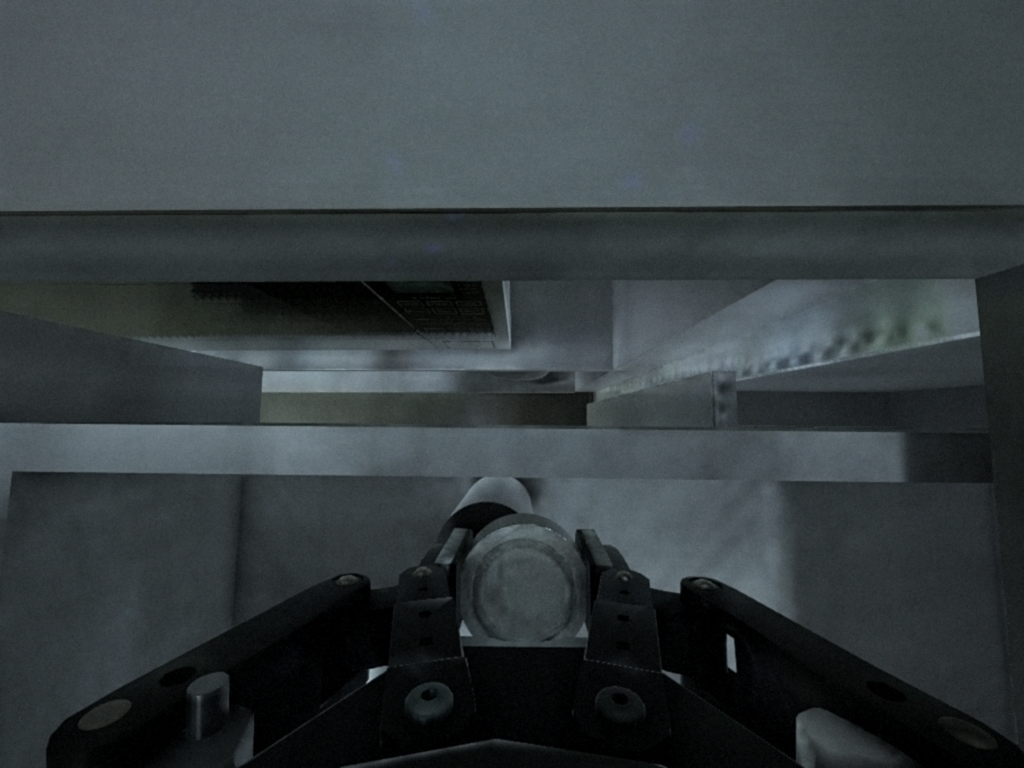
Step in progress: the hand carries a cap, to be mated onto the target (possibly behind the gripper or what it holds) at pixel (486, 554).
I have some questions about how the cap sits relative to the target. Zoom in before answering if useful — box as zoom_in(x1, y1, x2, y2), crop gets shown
zoom_in(360, 420, 640, 700)
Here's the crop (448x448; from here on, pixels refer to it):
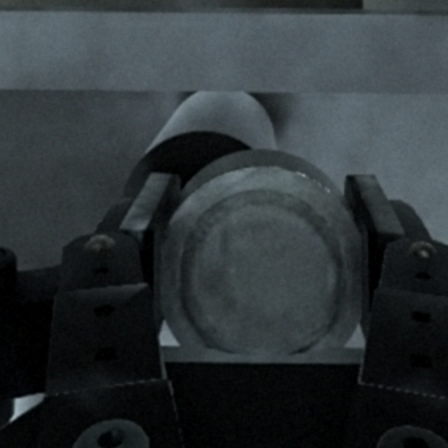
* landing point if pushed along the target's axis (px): (260, 211)
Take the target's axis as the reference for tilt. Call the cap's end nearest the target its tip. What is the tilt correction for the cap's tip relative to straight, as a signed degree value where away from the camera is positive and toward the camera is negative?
+3°
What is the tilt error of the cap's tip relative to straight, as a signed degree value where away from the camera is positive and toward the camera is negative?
-3°
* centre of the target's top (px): (201, 214)
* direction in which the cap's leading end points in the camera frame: [0.01, 0.04, 1.00]
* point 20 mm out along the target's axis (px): (194, 244)
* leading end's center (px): (261, 247)
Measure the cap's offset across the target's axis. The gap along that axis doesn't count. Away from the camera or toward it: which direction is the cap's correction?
Away from the camera.
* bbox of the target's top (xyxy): [119, 130, 284, 301]
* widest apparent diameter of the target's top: 172 px
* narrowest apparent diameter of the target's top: 164 px
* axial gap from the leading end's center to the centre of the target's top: 24 mm
